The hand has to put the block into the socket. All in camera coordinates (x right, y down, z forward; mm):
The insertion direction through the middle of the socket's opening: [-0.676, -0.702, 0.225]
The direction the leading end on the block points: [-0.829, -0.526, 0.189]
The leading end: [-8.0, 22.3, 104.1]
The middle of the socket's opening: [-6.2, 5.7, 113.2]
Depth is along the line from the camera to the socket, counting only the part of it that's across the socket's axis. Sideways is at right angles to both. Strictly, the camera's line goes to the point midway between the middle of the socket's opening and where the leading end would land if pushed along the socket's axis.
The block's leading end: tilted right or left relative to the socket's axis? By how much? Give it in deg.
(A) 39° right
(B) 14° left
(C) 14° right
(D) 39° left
B
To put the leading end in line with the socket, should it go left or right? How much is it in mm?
Right, 13.6 mm
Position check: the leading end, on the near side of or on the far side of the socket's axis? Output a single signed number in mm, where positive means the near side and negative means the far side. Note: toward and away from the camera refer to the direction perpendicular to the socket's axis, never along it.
4.6
